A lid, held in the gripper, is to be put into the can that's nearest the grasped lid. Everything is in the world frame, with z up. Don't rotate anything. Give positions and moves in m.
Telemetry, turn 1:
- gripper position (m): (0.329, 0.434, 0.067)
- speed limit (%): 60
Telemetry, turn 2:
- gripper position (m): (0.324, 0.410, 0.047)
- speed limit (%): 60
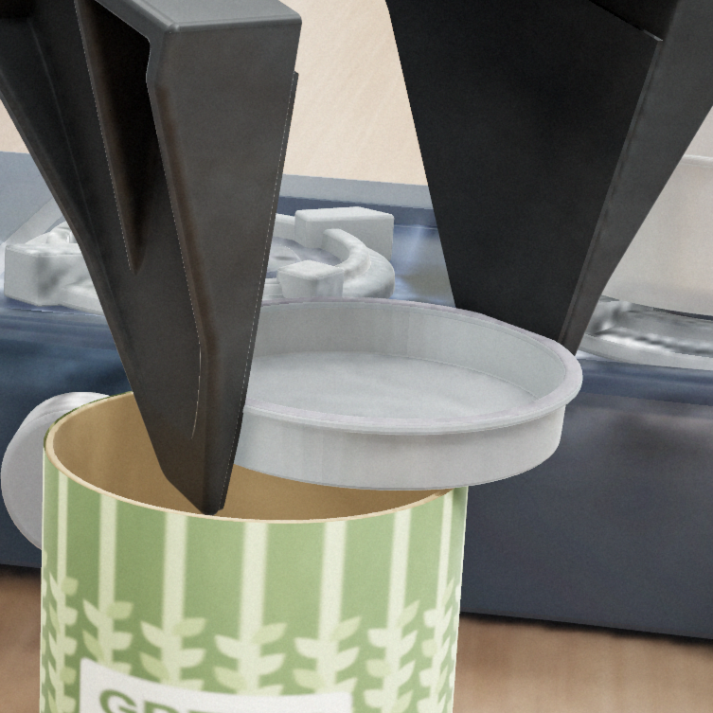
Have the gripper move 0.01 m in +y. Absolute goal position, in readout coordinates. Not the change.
(0.324, 0.420, 0.047)

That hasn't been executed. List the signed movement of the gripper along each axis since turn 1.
(-0.005, -0.024, -0.020)

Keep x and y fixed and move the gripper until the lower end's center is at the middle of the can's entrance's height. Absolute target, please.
(0.324, 0.410, 0.046)
